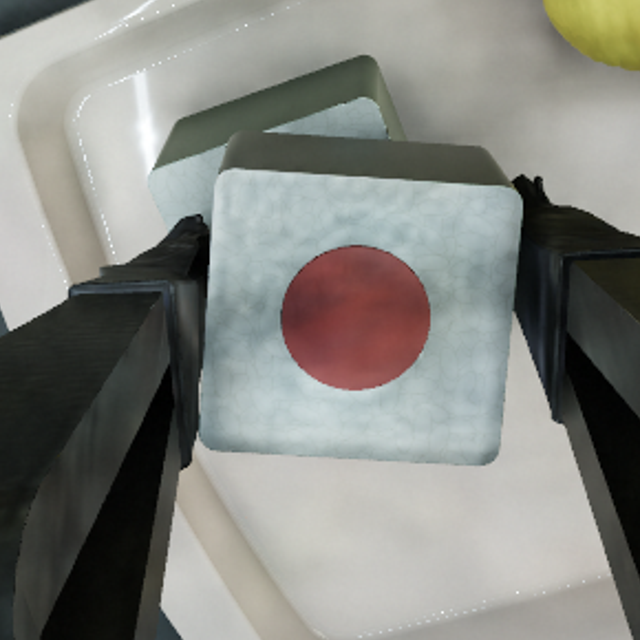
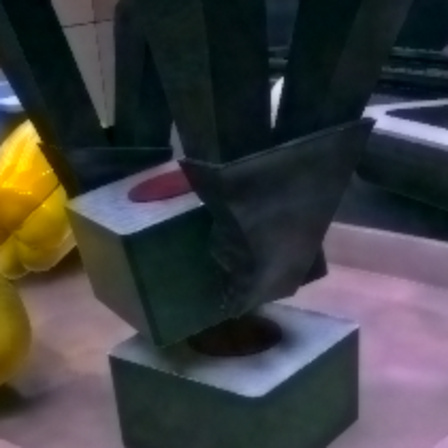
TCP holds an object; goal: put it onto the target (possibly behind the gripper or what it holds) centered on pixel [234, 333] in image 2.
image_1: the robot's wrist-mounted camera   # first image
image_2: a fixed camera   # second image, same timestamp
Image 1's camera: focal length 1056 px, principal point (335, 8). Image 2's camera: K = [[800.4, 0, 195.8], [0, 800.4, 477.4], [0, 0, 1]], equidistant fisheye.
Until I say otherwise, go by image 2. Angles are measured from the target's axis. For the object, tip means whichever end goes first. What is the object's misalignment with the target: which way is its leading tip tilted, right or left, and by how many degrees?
Right, 9 degrees
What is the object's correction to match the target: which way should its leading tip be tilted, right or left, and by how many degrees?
Left, 9 degrees
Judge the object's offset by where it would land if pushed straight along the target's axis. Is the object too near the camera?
No
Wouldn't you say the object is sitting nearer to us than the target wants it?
No
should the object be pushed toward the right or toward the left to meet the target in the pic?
toward the right
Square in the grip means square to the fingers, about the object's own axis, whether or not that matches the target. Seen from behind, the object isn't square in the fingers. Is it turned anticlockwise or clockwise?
clockwise
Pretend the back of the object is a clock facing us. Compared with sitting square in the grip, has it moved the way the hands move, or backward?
It has moved the way the hands move, 7°.
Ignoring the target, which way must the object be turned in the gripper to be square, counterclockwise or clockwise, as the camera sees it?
It must be turned counterclockwise in the gripper.
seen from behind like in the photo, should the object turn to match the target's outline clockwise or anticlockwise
anticlockwise
